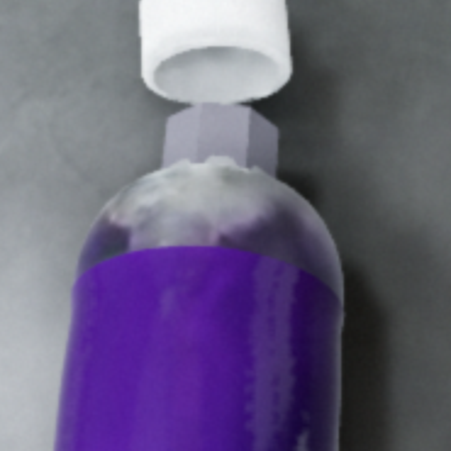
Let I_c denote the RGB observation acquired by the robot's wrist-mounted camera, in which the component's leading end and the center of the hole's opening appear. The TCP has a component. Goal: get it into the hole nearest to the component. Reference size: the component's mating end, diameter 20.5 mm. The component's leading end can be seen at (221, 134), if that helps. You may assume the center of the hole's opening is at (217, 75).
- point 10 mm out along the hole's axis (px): (219, 119)
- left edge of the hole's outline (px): (152, 79)
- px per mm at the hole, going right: 5.5
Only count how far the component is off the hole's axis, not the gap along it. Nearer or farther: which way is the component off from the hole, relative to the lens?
Farther
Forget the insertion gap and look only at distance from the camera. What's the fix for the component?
Move it toward the camera.
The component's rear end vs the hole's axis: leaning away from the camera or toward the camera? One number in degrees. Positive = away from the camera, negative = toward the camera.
-11.5
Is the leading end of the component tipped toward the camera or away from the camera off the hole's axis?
away
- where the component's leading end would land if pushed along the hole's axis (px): (219, 94)
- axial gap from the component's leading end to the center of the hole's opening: 9.6 mm
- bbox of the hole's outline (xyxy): [152, 45, 280, 102]
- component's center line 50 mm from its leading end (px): (204, 358)
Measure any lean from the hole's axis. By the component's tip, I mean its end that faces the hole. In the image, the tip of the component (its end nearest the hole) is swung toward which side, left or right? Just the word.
right
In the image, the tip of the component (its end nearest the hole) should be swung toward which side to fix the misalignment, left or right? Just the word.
left
